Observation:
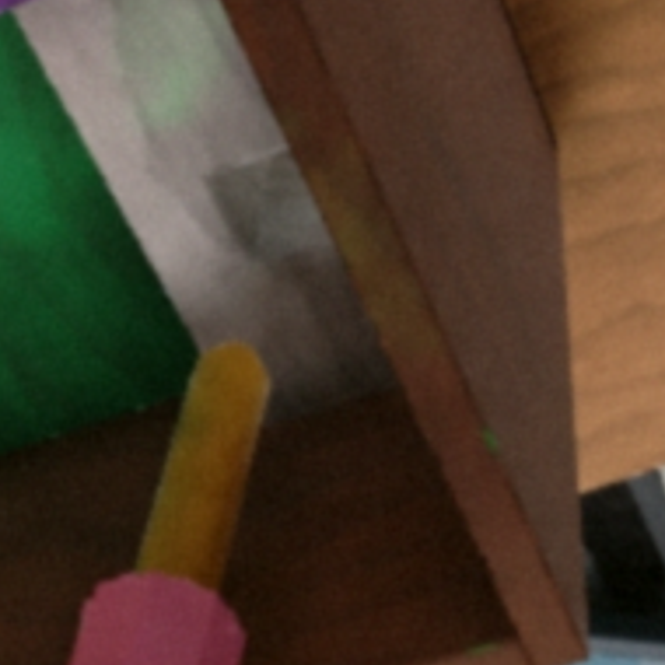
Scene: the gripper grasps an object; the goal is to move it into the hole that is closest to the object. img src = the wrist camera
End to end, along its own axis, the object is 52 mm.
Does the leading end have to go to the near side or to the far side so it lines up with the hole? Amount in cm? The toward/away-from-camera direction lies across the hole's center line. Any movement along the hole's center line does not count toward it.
0.95 cm to the near side
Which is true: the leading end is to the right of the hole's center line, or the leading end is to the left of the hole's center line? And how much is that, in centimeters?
0.12 cm left
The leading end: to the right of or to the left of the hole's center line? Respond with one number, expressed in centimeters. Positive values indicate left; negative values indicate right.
0.12
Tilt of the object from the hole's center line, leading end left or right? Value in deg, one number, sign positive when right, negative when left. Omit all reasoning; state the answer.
4
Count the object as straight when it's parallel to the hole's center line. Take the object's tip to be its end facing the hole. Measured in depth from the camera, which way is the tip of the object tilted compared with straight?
Toward the camera
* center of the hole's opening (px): (276, 203)
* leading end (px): (237, 354)
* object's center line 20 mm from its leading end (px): (189, 531)
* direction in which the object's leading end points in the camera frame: [0.15, -0.77, 0.62]
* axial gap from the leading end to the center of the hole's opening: 0.78 cm
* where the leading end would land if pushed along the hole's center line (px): (246, 302)
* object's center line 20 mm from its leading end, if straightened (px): (213, 509)
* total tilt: 9 degrees
